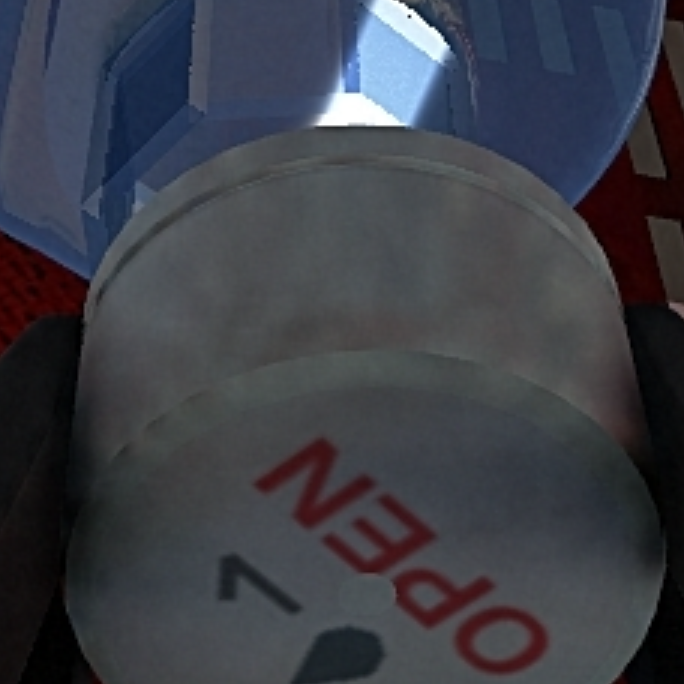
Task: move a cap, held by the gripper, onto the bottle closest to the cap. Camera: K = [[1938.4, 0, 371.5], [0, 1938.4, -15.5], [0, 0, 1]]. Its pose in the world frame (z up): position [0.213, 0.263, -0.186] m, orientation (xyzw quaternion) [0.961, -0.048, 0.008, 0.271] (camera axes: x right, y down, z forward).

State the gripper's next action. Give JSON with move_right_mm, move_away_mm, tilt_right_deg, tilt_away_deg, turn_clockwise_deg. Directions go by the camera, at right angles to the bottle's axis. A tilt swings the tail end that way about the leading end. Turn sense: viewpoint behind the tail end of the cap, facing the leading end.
{"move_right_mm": -3.8, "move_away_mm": -0.3, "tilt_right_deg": 0, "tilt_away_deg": 2, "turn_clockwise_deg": 0}

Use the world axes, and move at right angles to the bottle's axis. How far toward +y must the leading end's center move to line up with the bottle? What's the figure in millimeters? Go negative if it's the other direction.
0.6

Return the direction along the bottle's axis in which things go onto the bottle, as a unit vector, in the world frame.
[0.00, 0.00, -1.00]

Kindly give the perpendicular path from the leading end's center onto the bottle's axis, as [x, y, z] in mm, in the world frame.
[-3.8, 0.6, 0.0]

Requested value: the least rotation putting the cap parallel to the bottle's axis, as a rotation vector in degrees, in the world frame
[2, 0, 0]

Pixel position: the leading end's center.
x=352, y=345

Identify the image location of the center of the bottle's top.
x=287, y=259

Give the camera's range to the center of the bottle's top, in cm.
12.3 cm

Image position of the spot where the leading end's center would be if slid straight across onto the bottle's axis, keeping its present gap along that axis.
x=288, y=344

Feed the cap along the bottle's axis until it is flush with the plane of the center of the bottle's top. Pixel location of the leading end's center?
x=348, y=261
